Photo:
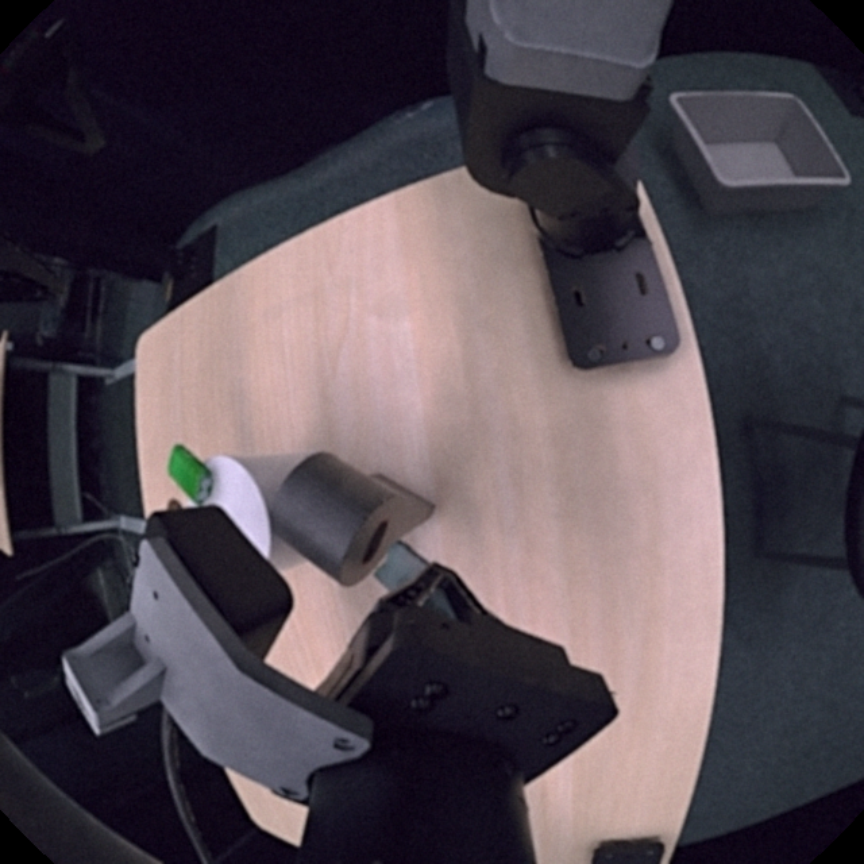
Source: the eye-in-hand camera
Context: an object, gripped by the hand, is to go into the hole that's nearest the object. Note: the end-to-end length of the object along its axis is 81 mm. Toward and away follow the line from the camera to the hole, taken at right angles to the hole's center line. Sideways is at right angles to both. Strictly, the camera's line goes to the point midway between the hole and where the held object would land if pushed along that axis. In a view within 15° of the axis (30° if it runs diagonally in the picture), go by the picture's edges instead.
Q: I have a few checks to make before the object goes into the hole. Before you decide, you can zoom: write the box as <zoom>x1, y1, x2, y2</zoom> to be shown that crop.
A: <zoom>300, 460, 480, 640</zoom>
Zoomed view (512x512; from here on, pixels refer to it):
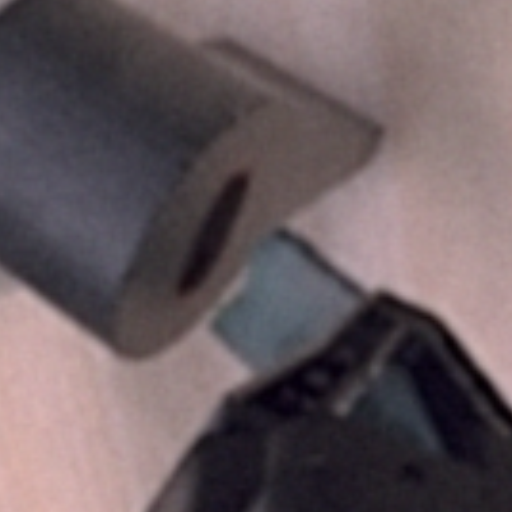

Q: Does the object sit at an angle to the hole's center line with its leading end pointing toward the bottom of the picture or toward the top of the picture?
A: Up
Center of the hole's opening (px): [213, 235]
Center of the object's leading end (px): [248, 277]
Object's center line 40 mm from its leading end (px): [420, 429]
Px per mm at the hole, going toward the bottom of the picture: 5.5
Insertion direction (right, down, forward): [-0.84, -0.42, 0.34]
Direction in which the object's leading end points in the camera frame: [-0.74, -0.54, 0.40]
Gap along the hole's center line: 9.7 mm
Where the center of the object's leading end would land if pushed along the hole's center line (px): [204, 248]
